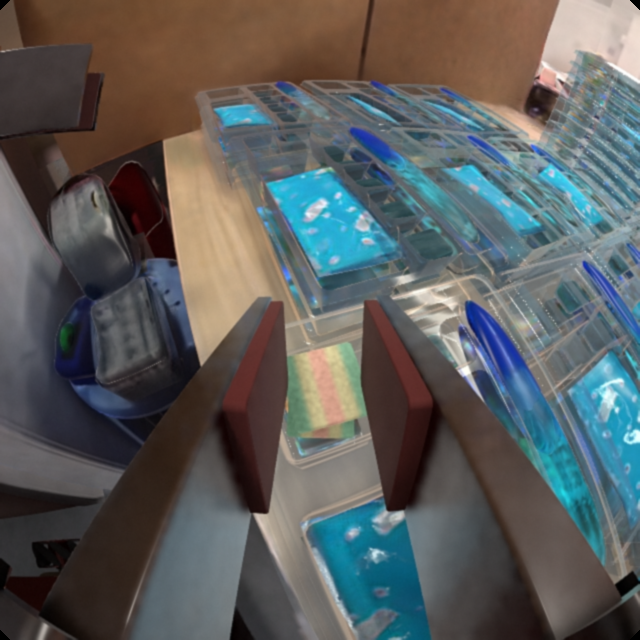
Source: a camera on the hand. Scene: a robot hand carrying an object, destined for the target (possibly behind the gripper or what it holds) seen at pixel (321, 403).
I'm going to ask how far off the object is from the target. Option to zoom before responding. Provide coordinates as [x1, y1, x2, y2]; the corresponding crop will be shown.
[250, 300, 410, 460]
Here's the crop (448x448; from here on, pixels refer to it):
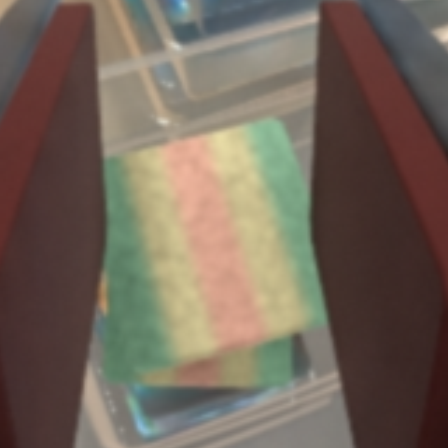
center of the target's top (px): (199, 289)
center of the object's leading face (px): (210, 246)
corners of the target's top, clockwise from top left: (111, 197), (289, 204), (294, 384), (100, 380)
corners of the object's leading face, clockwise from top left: (83, 174), (279, 127), (348, 319), (132, 378)
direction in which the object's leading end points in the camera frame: [0.00, 0.55, 0.83]
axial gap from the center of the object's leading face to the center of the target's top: 14.5 mm
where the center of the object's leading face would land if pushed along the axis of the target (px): (200, 291)
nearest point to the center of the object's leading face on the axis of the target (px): (210, 244)

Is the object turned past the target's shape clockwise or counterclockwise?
counterclockwise

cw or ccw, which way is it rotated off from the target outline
ccw

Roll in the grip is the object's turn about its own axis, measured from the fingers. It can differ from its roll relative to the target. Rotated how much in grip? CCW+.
+14.7°

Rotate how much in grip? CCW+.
-14.7°
